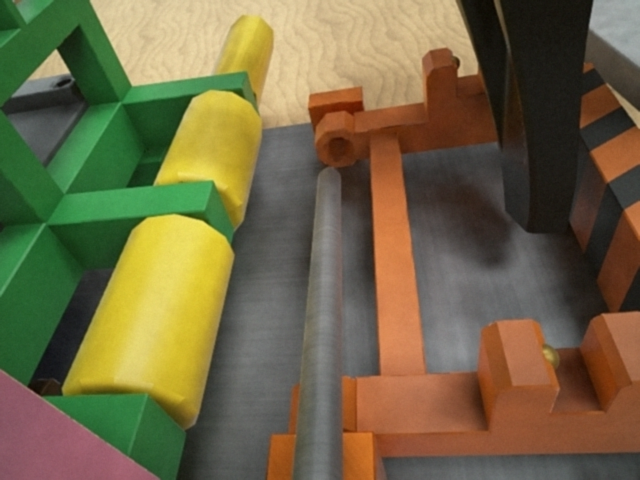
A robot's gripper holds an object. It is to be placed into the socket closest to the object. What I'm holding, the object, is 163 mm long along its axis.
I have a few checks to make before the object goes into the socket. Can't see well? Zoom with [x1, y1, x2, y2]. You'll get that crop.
[250, 100, 400, 250]
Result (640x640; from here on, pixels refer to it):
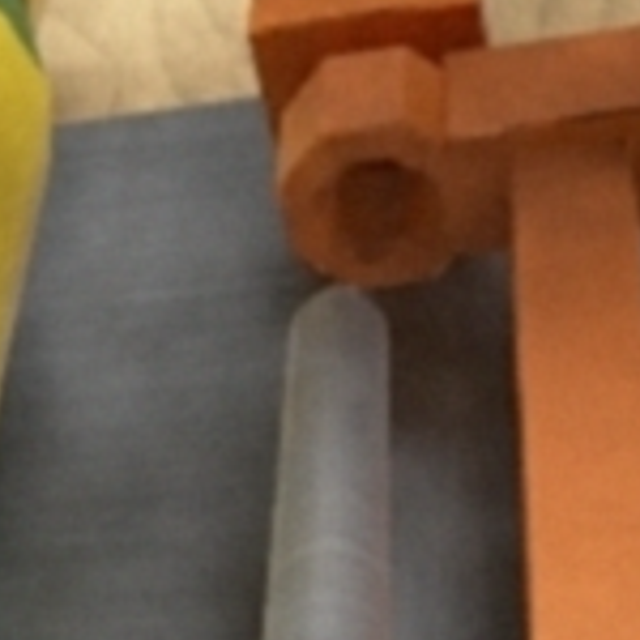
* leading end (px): (340, 301)
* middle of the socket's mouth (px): (378, 209)
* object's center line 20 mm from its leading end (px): (334, 452)
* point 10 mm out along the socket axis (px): (375, 304)
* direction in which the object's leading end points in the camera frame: [0.03, -0.54, 0.84]
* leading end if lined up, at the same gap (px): (375, 298)
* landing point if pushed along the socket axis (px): (344, 212)
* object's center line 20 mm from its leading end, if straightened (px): (330, 524)
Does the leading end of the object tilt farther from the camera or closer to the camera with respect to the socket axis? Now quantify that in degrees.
14° farther
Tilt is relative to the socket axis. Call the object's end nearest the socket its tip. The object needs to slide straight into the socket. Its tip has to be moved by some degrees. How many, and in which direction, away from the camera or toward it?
14 degrees, toward the camera.
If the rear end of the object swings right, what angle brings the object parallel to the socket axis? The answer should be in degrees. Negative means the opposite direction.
0
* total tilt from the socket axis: 15°
